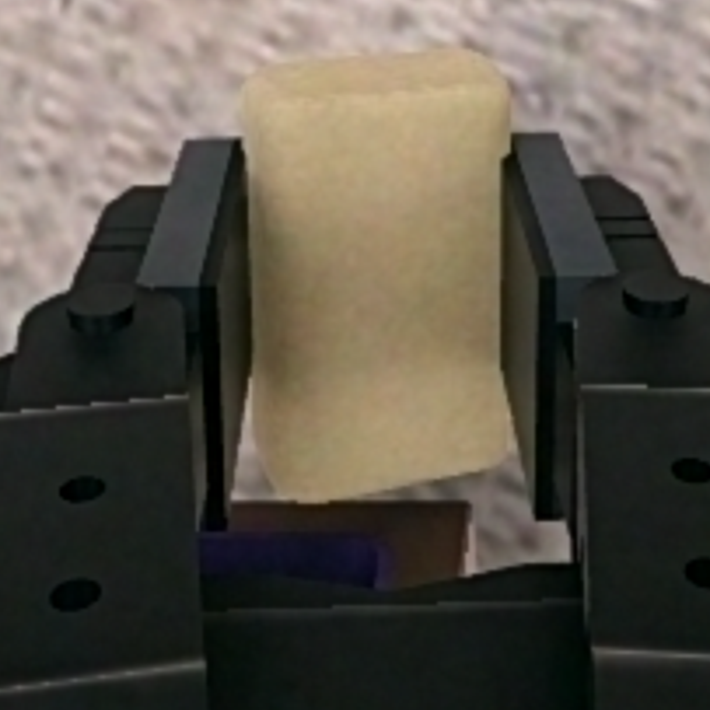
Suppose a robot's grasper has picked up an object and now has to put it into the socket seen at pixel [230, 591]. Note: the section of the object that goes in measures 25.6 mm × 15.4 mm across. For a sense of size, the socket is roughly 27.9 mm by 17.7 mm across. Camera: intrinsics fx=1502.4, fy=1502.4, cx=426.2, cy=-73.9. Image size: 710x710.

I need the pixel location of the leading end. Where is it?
(380,453)
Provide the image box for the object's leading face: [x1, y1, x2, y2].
[256, 403, 508, 510]
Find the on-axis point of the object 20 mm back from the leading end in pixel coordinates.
(379,276)
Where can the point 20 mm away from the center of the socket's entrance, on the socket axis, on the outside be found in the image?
(212,403)
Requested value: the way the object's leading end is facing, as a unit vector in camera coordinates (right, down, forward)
[0.00, 0.98, 0.22]
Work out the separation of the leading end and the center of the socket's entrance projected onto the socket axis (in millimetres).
6.2
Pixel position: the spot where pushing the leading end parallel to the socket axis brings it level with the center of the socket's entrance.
(384,507)
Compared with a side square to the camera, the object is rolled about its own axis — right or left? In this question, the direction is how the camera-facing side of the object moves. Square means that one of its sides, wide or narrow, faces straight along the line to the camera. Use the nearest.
right
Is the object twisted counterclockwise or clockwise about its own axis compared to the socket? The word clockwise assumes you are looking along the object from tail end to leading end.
counterclockwise
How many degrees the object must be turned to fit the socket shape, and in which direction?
23.1° clockwise
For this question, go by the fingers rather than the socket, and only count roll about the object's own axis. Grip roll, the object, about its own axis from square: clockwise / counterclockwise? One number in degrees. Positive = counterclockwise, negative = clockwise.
14.9
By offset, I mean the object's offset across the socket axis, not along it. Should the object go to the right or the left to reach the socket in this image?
The left
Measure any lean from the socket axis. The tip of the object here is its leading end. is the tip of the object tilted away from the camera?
yes
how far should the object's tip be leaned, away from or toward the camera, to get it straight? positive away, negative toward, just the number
-1.6°
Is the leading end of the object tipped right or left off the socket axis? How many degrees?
3.2° left
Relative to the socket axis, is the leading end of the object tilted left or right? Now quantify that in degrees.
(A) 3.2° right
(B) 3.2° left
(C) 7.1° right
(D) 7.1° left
B
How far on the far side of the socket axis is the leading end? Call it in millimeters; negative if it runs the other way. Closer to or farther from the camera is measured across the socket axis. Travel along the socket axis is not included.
10.8
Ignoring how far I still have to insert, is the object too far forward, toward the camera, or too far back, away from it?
It's too far back.
